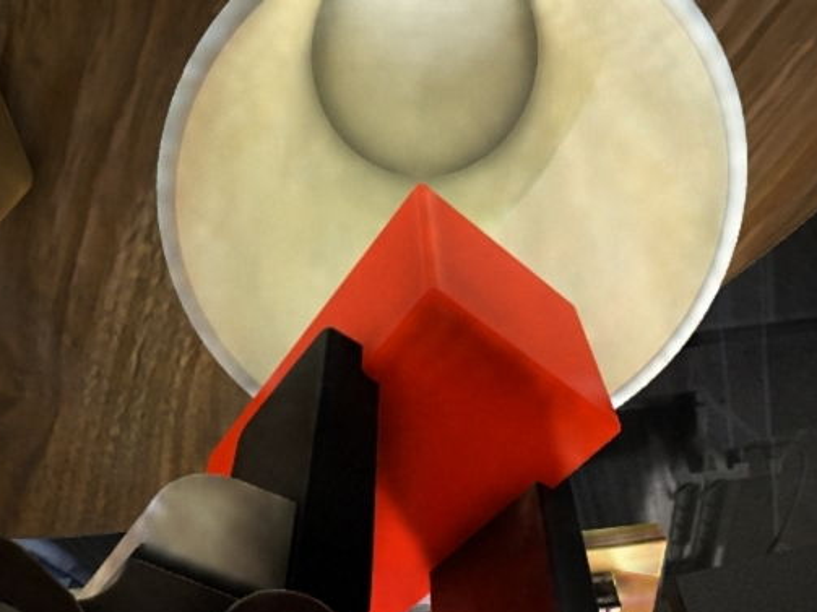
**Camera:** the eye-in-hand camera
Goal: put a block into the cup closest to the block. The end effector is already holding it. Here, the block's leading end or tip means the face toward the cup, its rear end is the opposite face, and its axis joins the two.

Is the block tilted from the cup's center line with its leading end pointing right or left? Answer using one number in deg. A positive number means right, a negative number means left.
-1

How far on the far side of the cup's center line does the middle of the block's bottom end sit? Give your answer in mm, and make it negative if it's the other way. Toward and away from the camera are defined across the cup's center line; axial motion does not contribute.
15.3

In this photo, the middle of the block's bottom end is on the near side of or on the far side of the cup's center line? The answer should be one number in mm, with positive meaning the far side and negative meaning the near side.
15.3
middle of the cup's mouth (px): x=453, y=250
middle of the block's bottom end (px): x=380, y=385
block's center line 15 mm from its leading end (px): x=381, y=448

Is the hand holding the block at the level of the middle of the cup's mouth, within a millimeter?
no
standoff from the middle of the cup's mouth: 12.6 mm
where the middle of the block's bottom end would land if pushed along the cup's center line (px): x=381, y=341
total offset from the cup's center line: 19.8 mm
